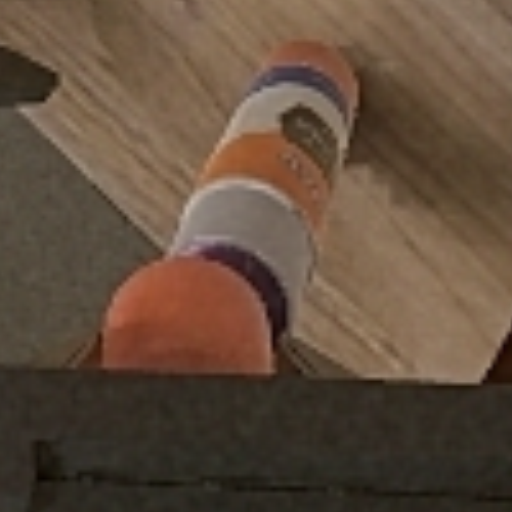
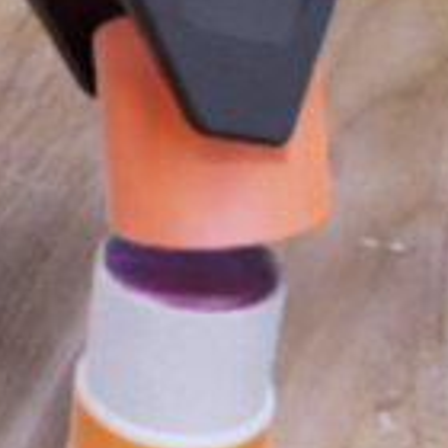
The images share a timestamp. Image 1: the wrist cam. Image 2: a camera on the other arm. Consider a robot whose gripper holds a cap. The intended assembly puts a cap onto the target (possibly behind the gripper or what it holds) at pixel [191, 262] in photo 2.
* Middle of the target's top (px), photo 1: (223, 304)
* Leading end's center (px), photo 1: (186, 334)
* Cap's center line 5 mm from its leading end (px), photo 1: (186, 353)
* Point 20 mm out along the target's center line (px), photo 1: (192, 382)
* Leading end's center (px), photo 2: (217, 215)
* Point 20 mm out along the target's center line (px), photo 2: (210, 121)
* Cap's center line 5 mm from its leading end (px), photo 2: (214, 176)
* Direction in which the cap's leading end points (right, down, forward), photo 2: [0.11, 0.97, 0.23]
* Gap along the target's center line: 9.0 mm
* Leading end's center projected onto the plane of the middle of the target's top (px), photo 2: (208, 277)
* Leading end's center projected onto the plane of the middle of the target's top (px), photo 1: (200, 302)
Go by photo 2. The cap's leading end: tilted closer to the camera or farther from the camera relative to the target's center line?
Closer
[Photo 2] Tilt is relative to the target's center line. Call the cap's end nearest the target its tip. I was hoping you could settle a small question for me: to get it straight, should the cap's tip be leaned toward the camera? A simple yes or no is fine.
No
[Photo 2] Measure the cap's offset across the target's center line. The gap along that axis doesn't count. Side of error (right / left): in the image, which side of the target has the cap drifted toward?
Right
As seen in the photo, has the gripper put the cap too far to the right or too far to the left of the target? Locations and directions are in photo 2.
It has put it too far to the right.
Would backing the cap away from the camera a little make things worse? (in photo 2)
No
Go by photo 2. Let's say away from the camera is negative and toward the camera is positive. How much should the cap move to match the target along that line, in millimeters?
-3.2 mm
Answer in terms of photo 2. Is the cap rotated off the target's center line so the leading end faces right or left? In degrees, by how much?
Right, 12 degrees
